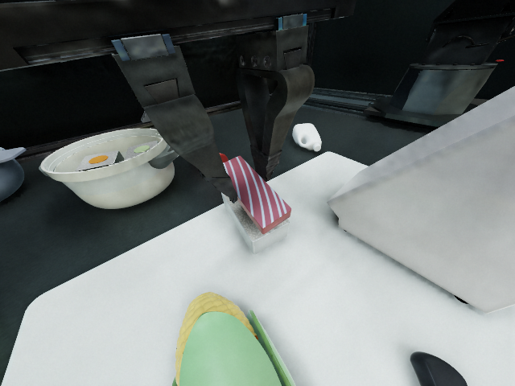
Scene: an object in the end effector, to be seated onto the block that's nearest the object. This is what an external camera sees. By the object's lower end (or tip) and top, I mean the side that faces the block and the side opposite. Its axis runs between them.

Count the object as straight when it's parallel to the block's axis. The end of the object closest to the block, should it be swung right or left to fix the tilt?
It should be swung left.
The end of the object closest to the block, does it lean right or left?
It leans right.
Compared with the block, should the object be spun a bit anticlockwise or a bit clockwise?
clockwise
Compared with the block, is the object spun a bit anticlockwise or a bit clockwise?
anticlockwise
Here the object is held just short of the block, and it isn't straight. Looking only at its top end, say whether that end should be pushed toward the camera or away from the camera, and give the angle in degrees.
Away from the camera, 11°
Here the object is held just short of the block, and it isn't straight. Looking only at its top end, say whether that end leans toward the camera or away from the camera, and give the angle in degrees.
Toward the camera, 11°
